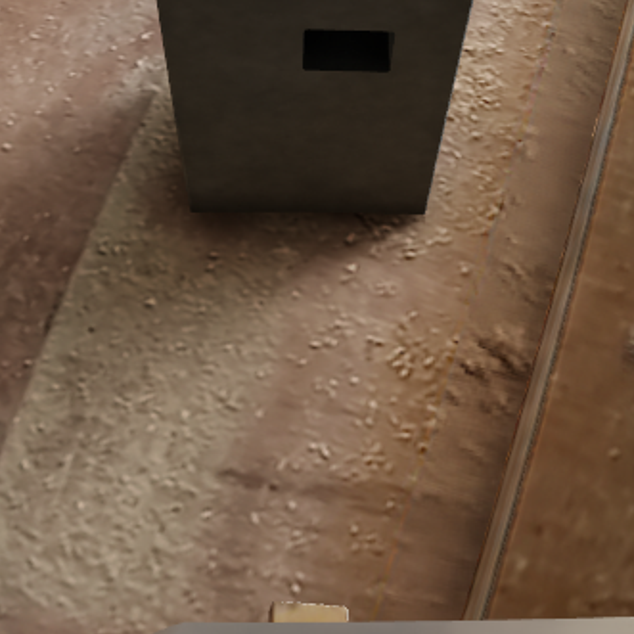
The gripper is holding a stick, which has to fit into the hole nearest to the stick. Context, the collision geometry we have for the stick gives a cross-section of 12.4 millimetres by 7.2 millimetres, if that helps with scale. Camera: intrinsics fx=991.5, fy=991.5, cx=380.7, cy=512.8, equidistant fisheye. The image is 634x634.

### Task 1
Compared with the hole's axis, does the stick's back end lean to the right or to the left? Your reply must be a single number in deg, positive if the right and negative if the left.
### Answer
-0.3

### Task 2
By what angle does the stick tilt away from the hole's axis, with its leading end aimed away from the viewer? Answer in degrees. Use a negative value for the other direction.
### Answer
1.2

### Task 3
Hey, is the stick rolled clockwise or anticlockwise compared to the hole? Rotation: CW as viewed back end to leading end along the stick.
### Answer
clockwise

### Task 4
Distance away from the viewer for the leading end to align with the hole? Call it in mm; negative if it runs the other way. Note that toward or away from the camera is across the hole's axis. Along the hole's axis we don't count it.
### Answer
-11.0

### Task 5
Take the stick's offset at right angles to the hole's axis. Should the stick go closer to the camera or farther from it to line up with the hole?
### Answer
Closer

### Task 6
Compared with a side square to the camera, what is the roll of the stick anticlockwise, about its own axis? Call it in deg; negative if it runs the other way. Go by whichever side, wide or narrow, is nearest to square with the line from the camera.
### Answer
-6.0
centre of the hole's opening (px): [347, 51]
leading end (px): [307, 605]
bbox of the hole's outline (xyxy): [302, 29, 395, 72]
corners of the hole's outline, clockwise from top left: [303, 29], [395, 31], [389, 72], [302, 70]
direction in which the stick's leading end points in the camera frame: [-0.02, -0.96, 0.28]
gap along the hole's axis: 106.3 mm
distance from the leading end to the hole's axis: 13.2 mm
